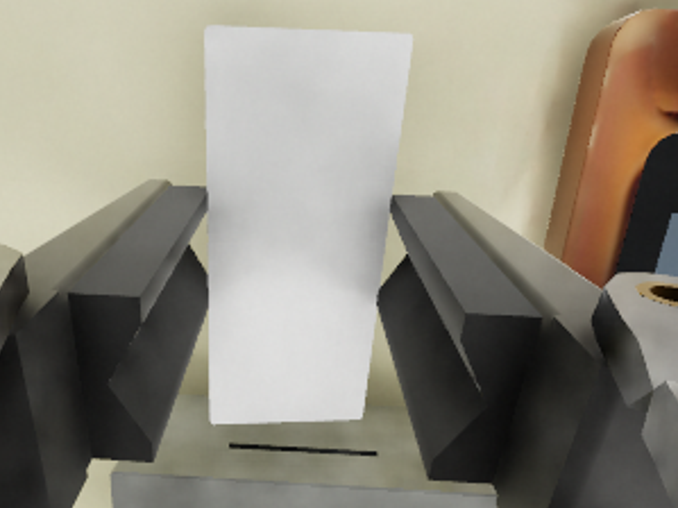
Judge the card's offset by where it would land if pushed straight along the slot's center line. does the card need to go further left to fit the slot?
no

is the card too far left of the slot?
yes

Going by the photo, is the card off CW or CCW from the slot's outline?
It's off 10° CCW.

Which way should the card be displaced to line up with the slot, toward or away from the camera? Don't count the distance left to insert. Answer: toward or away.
away

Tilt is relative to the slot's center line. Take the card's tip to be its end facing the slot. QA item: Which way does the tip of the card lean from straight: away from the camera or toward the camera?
The tip leans 7° away from the camera.
